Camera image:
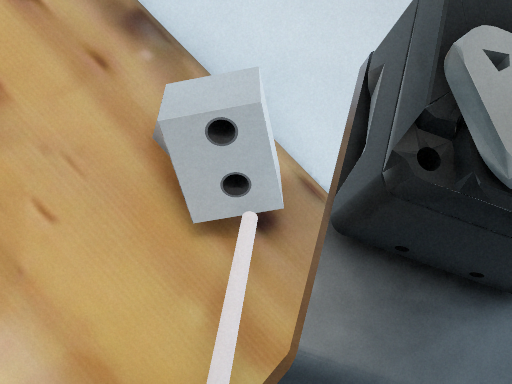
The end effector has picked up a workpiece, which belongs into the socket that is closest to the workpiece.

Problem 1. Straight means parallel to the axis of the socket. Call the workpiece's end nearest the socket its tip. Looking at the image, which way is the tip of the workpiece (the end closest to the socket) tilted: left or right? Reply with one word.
right
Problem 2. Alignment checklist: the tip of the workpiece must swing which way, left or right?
left
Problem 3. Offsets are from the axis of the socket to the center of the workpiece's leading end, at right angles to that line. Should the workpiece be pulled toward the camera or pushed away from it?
pushed
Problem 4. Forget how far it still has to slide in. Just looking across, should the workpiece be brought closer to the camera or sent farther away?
farther away
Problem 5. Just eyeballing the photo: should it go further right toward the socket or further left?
It should go further left.
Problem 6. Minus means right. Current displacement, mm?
-7 mm
